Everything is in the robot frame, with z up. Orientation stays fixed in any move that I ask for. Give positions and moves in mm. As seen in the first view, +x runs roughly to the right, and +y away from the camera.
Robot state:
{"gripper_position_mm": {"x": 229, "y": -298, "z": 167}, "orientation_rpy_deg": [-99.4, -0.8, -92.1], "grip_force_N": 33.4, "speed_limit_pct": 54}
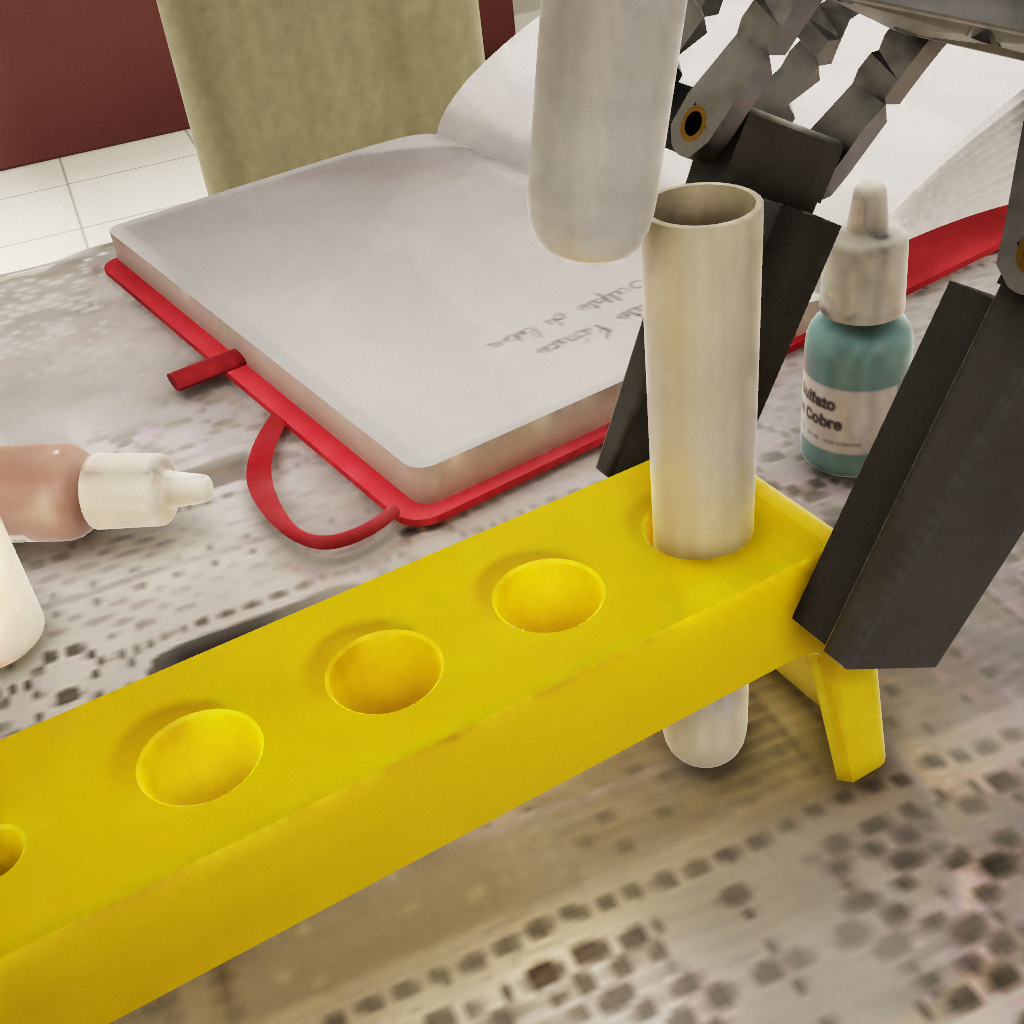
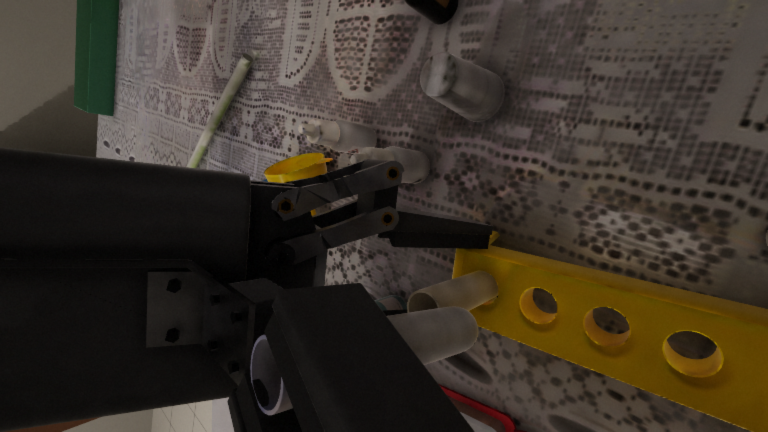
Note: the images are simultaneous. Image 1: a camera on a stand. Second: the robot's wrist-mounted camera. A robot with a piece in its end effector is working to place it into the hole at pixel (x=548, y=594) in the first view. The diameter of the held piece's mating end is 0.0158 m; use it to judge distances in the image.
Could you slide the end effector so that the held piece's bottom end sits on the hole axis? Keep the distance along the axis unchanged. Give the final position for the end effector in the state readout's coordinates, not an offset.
{"x": 219, "y": -302, "z": 167}
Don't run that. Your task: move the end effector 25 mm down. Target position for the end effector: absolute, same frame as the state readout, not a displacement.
{"x": 229, "y": -298, "z": 142}
